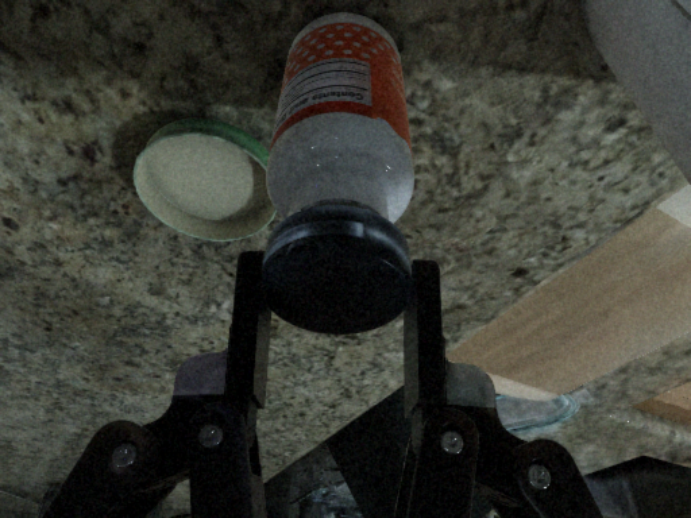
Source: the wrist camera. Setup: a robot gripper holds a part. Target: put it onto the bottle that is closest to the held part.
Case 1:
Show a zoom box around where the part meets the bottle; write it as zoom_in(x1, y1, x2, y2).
zoom_in(210, 130, 440, 360)
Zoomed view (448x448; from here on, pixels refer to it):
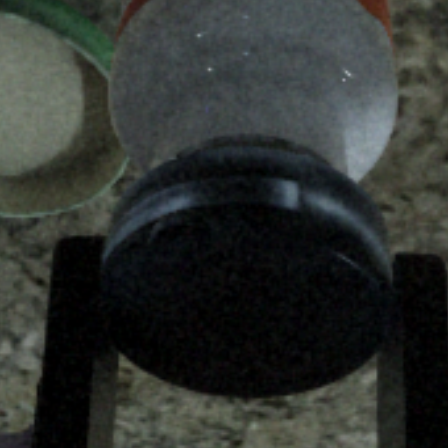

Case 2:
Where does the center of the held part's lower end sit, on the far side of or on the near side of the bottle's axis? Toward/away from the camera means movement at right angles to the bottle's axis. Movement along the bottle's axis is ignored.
Near side

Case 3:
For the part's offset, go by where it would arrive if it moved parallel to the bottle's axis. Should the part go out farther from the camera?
Yes

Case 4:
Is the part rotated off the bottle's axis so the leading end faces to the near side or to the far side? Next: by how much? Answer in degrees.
1 degree to the near side
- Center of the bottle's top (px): [249, 208]
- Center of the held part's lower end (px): [248, 245]
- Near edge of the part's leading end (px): [251, 144]
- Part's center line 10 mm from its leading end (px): [245, 301]
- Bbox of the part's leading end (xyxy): [107, 144, 388, 326]
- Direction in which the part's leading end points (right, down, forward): [0.02, -0.77, 0.64]
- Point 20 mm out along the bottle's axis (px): [245, 308]
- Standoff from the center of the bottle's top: 13.7 mm
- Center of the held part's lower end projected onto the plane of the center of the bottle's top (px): [250, 178]
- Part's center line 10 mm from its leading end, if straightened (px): [246, 300]
